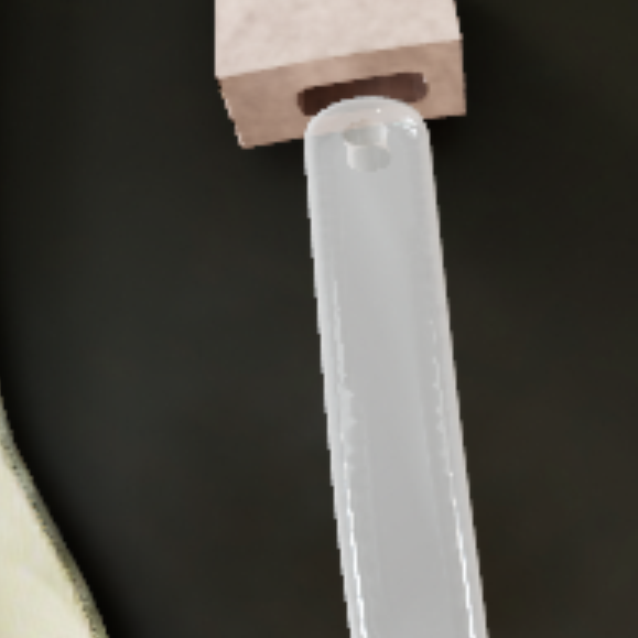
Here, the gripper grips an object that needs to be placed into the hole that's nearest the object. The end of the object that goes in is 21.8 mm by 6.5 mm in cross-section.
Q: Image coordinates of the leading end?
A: [362, 105]
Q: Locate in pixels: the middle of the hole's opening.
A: [362, 94]
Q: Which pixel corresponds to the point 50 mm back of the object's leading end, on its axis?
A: [384, 303]
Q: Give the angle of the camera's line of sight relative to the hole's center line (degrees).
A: 46 degrees
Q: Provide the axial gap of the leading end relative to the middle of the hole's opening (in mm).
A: 3 mm
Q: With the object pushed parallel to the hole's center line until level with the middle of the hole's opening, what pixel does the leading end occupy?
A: [361, 94]
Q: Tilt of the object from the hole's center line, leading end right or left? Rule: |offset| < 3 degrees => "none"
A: none
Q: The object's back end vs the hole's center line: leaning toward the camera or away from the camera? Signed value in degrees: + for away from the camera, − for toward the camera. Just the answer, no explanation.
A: -9
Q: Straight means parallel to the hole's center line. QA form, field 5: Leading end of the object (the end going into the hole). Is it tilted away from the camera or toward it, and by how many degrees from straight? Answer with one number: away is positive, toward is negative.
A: 9°
